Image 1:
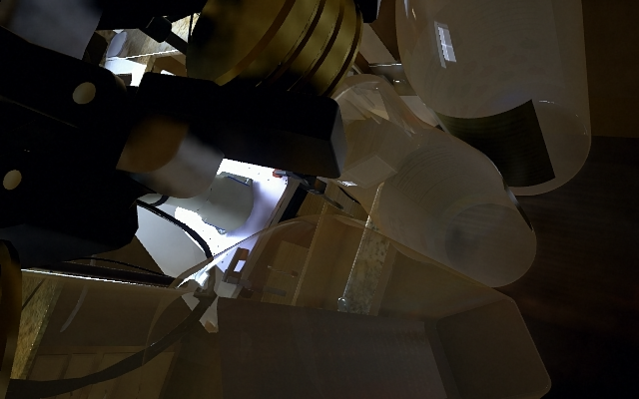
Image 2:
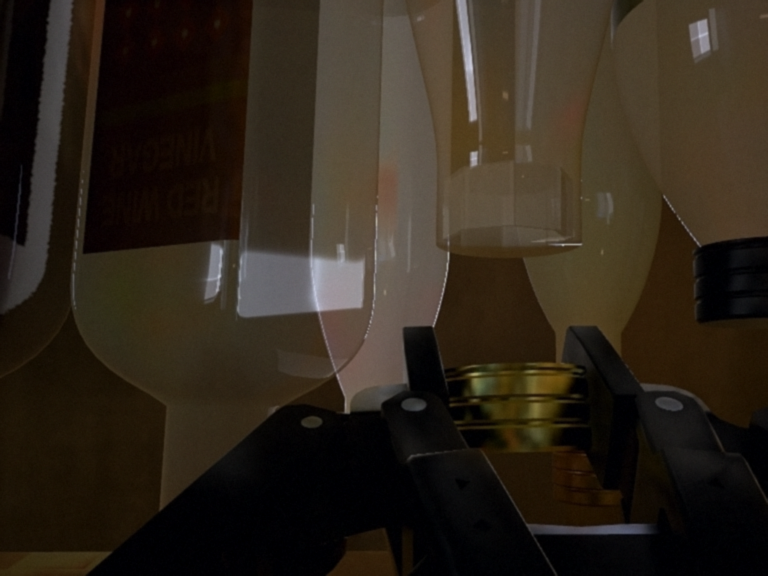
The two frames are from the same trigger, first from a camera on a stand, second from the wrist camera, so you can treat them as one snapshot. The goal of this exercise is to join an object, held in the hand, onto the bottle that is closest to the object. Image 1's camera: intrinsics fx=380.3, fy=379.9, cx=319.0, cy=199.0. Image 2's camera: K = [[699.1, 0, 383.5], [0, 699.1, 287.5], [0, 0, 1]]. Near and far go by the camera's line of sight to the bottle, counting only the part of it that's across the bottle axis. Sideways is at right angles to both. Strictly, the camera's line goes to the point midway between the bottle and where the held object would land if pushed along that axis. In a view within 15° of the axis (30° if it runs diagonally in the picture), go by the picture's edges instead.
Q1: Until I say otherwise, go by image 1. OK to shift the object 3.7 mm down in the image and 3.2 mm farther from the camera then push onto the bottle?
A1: Not yet. Swing the object's back end 5° closer to the camera, pivoting on its leading end. Then make that move, and guide it straight on.

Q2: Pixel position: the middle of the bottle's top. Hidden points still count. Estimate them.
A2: (345, 124)

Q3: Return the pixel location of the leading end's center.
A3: (298, 62)

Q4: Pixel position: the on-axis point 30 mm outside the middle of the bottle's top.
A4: (276, 65)

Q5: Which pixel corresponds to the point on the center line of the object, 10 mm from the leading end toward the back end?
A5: (265, 33)

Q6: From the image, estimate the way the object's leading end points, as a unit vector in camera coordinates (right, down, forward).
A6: [0.63, 0.34, 0.70]

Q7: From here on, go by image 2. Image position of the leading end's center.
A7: (507, 370)

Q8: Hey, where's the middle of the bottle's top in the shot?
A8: (507, 244)

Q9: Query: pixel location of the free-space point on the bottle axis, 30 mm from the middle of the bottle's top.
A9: (507, 379)

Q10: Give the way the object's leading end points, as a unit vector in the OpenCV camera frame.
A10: [-0.02, -0.98, 0.22]

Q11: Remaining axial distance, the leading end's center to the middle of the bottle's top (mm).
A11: 28.0 mm

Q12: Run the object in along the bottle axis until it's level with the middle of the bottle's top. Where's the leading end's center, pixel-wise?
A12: (508, 248)

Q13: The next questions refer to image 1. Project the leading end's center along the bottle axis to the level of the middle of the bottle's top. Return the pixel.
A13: (360, 119)
